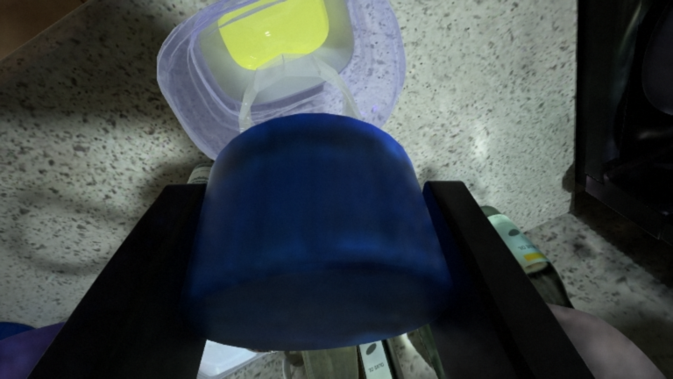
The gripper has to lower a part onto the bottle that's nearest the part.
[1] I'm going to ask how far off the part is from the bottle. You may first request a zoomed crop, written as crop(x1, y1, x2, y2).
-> crop(220, 9, 590, 379)
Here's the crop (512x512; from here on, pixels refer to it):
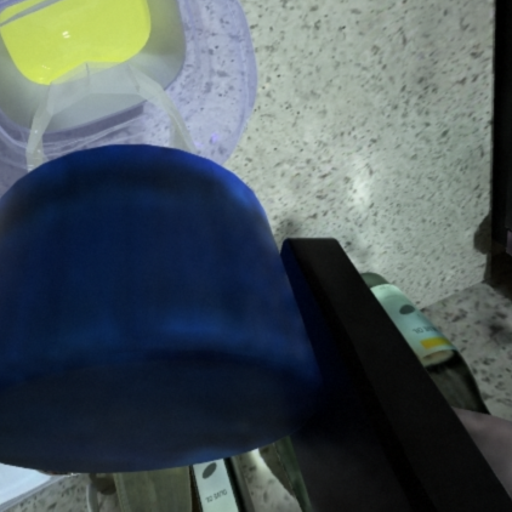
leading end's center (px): (131, 252)
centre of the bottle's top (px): (114, 173)
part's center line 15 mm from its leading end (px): (135, 341)
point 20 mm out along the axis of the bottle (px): (124, 221)
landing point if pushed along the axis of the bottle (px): (114, 172)
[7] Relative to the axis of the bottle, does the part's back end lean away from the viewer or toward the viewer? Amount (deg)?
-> 15° away
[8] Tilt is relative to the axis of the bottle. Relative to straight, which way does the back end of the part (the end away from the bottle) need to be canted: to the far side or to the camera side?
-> Camera side
